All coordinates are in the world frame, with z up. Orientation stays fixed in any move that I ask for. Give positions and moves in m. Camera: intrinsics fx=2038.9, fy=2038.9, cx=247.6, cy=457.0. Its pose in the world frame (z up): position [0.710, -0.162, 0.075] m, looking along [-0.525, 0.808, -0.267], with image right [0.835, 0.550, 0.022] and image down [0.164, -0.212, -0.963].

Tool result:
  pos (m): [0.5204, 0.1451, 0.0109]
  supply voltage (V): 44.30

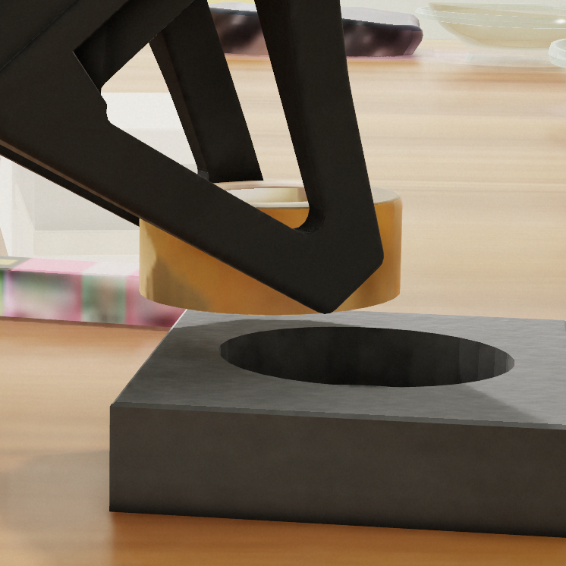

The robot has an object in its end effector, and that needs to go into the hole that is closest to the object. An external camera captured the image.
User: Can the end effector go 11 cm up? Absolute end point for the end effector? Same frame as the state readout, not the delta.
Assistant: [0.5204, 0.1451, 0.1209]

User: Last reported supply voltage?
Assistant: 44.30 V

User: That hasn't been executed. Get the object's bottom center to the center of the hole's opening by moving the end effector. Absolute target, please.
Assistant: [0.5411, 0.1443, 0.0023]
